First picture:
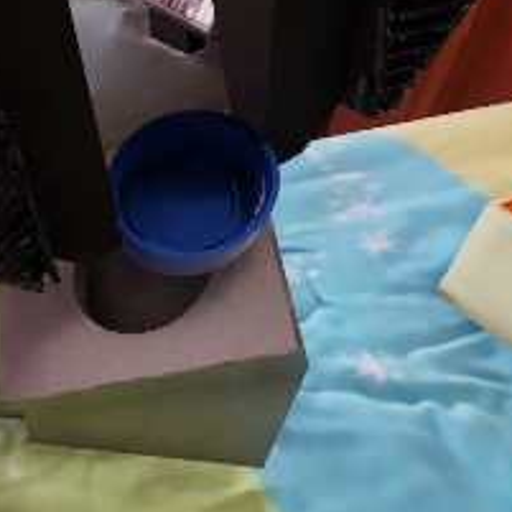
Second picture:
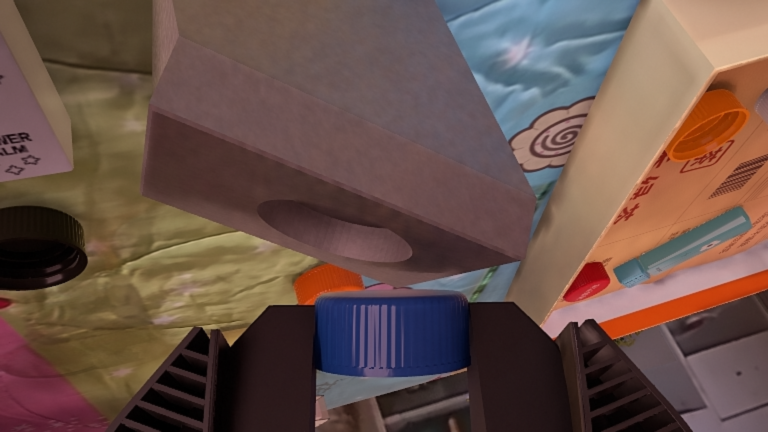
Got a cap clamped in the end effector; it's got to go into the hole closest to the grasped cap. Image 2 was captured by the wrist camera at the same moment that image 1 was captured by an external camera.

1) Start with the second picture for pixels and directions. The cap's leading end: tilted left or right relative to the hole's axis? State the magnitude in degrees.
17 deg left
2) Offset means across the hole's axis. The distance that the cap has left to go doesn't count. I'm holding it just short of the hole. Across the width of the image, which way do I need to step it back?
To the left.
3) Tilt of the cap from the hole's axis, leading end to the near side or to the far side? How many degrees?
14 deg to the near side
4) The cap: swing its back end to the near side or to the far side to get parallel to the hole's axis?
Near side
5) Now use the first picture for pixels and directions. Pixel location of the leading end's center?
(181, 211)
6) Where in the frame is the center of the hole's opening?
(138, 267)
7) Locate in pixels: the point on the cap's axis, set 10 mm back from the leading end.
(186, 191)
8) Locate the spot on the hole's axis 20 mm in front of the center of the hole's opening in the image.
(106, 232)
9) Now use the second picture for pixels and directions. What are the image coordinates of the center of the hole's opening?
(334, 233)
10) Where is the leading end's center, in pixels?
(390, 292)
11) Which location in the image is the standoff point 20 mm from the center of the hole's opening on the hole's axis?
(306, 326)
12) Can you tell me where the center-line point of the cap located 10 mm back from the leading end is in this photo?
(391, 342)
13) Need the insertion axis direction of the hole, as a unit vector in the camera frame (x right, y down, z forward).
[0.25, -0.91, 0.32]
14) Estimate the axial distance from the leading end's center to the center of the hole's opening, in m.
0.0090
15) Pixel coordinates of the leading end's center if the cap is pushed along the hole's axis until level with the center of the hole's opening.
(401, 251)
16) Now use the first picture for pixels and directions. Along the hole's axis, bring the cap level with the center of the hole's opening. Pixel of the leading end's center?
(192, 229)
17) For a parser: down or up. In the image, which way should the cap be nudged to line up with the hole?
down
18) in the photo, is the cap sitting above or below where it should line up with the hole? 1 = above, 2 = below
1
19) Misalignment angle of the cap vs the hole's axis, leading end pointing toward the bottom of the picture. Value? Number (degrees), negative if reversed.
-7
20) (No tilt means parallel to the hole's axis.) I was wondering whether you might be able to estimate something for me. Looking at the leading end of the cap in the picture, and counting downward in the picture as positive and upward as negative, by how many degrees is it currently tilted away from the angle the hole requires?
-7°
